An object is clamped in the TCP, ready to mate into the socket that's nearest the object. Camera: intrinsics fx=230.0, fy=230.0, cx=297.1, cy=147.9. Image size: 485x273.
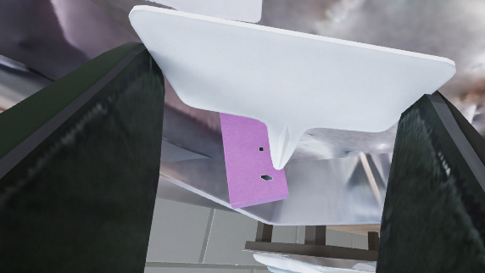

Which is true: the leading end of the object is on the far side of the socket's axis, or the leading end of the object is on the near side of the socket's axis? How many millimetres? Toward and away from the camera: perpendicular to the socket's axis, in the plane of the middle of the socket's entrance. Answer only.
Near side, 0.5 mm
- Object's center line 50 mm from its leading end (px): [284, 136]
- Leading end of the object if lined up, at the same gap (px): [267, 166]
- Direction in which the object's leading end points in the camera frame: [-0.13, 0.33, 0.94]

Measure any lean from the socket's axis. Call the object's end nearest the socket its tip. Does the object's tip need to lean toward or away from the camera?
It needs to lean toward the camera.

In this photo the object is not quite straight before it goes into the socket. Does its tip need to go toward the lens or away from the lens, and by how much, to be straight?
Toward the lens, 4°

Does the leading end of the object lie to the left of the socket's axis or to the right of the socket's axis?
Right

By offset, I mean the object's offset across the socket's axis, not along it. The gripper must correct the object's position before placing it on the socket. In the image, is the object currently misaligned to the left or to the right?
To the right
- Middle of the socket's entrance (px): [266, 177]
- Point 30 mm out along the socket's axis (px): [267, 162]
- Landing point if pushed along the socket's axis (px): [275, 179]
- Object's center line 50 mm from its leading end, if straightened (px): [286, 128]
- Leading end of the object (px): [277, 168]
